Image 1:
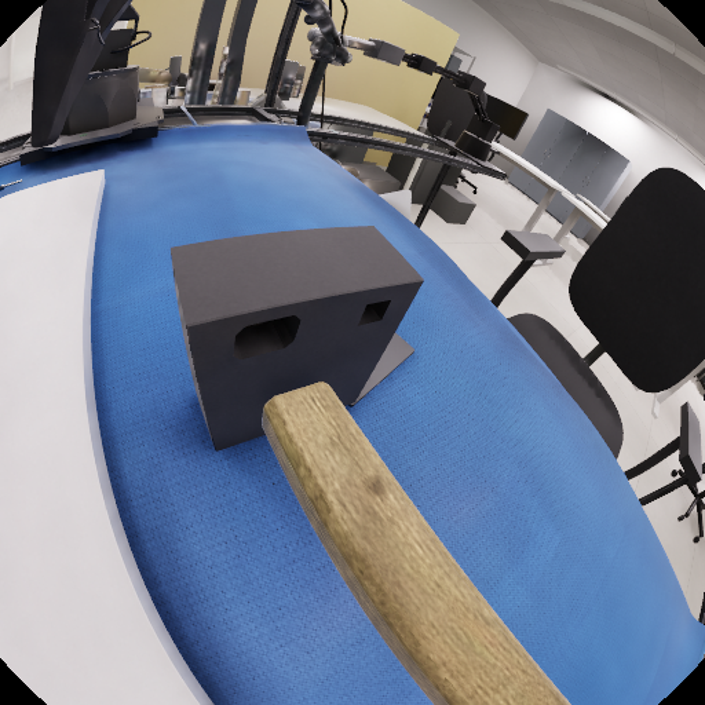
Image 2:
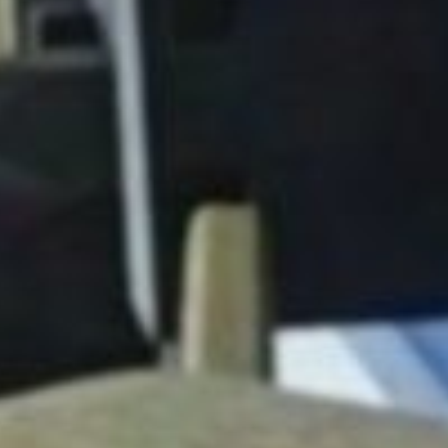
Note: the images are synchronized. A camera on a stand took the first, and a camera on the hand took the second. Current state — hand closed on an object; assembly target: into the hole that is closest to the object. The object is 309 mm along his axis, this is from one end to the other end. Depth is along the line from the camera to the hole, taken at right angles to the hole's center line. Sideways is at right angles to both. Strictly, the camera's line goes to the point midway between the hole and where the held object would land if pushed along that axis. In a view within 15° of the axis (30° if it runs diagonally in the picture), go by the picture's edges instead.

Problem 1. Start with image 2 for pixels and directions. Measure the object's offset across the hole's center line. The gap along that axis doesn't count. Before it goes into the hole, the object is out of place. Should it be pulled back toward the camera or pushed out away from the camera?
Pulled back
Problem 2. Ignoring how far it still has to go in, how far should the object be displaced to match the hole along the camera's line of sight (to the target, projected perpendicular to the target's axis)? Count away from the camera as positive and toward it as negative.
-0.8 mm
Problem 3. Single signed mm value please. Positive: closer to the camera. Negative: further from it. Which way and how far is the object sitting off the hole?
-0.8
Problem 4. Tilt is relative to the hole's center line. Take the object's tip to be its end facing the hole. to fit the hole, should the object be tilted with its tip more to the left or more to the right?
left
